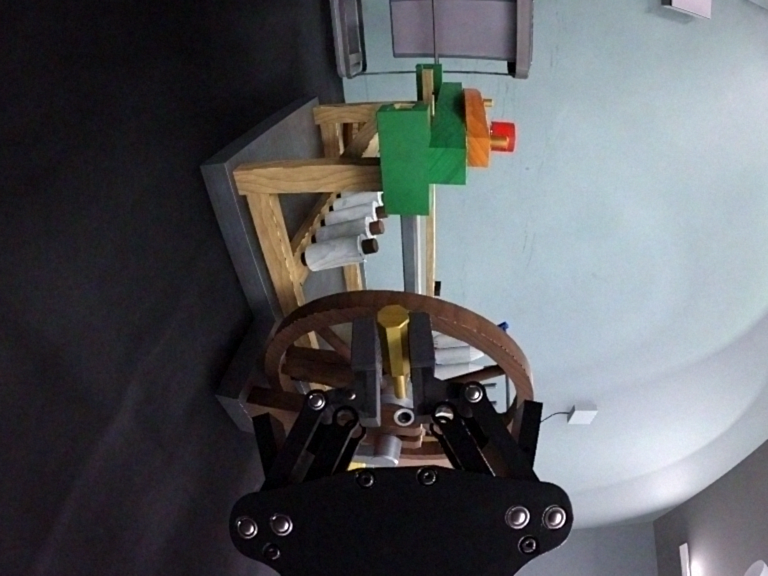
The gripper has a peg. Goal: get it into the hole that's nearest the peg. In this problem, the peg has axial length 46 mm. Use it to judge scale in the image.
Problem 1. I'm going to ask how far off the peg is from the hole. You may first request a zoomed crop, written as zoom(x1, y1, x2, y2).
zoom(340, 350, 450, 460)
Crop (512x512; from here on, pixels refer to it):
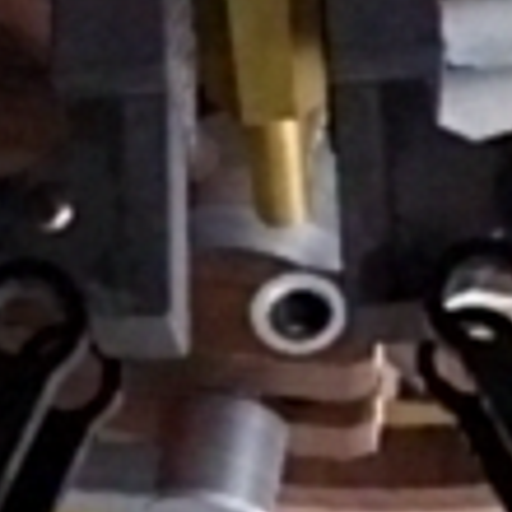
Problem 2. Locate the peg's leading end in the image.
[283, 210]
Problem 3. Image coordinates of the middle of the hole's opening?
[298, 313]
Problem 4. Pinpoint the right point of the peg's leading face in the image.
[311, 207]
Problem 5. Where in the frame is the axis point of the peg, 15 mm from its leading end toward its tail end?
[273, 110]
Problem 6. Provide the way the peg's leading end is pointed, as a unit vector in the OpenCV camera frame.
[0.09, 0.75, 0.65]
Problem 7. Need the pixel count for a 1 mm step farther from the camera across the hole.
8.7
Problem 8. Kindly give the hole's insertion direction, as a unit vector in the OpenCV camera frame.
[0.10, 0.76, 0.64]
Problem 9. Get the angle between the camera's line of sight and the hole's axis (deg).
30.0
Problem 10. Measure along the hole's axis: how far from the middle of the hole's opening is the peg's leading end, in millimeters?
22 mm
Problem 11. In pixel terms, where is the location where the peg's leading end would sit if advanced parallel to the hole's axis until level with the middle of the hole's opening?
[298, 333]
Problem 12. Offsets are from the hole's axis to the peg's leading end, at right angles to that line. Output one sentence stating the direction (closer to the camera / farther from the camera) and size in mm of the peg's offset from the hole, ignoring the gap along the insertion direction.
The peg is 2 mm closer to the camera.
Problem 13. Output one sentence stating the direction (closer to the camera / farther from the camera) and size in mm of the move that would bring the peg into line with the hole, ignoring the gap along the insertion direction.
Move it 2 mm farther from the camera.
